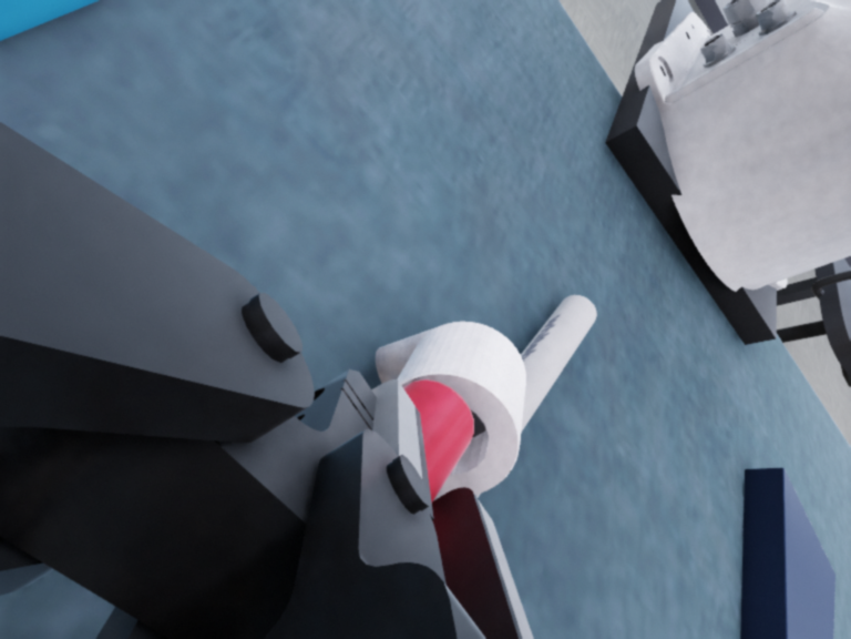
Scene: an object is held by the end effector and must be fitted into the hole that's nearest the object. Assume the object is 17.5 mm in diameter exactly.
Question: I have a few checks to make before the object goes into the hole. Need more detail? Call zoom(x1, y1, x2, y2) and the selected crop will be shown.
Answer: zoom(330, 280, 570, 520)
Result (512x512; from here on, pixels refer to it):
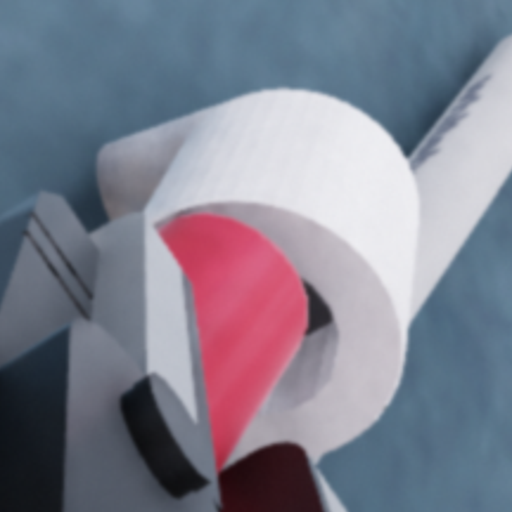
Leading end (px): x=228, y=286
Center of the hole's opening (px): x=248, y=337
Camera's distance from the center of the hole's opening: 12.0 cm
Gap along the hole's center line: 3.0 mm
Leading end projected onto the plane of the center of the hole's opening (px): x=234, y=271
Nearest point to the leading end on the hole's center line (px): x=242, y=353
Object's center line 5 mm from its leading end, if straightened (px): x=217, y=313
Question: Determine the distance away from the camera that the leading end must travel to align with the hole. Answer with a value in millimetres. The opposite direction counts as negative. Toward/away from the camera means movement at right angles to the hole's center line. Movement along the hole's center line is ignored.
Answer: 6.7
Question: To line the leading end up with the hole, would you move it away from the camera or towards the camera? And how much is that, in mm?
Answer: 6.7 mm away
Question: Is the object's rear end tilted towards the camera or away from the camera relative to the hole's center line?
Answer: Away
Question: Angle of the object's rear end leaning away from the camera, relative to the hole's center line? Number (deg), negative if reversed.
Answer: 9
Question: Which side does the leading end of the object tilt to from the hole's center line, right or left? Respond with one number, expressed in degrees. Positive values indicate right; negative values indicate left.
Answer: 12
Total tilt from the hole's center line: 14°
